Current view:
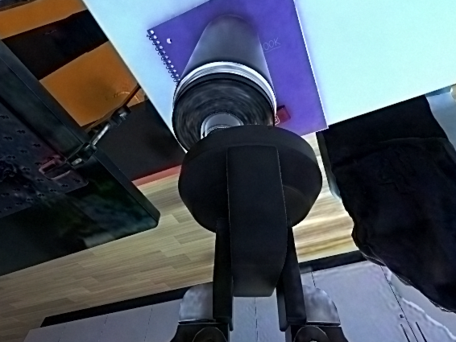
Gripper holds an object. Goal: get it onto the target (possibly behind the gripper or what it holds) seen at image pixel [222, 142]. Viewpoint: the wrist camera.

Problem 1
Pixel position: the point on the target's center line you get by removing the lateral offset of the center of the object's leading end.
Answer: (220, 171)
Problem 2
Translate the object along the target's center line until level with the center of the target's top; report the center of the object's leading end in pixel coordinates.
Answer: (246, 143)
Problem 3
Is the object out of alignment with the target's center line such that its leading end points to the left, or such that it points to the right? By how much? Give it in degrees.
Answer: Left, 1°
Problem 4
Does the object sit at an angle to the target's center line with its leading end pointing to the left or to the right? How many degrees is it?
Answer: Left, 1°
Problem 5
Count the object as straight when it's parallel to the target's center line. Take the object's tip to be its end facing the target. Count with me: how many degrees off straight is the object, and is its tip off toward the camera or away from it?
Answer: 10 degrees, toward the camera.
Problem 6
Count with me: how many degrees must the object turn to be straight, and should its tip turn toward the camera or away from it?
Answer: 10 degrees, away from the camera.
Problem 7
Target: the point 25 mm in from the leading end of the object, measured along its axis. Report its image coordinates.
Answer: (251, 213)
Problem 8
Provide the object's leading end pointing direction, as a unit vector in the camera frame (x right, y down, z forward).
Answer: [-0.01, -0.67, 0.74]
